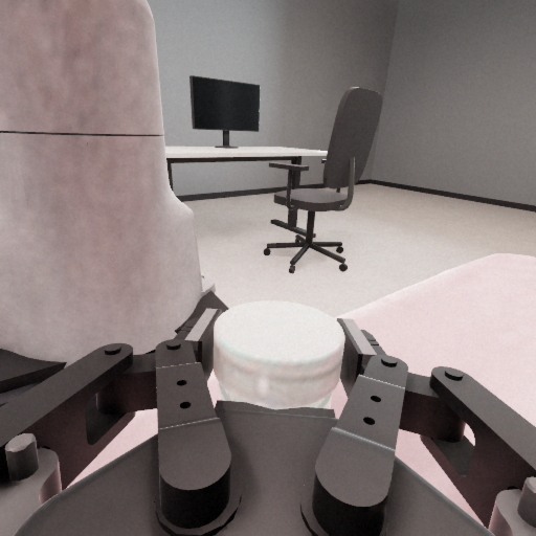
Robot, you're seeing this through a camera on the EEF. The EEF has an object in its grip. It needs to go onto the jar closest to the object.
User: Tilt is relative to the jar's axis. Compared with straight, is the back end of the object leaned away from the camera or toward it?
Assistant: Away from the camera
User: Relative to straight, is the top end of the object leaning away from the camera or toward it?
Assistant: It leans 7 degrees away from the camera.
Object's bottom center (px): (276, 364)
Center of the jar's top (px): (275, 375)
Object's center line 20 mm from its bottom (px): (279, 324)
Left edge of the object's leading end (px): (214, 359)
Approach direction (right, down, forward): [-0.04, 0.92, 0.39]
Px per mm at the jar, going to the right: 2.2
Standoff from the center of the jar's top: 5 mm
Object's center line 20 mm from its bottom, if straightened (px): (278, 327)
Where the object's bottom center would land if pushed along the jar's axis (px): (275, 374)
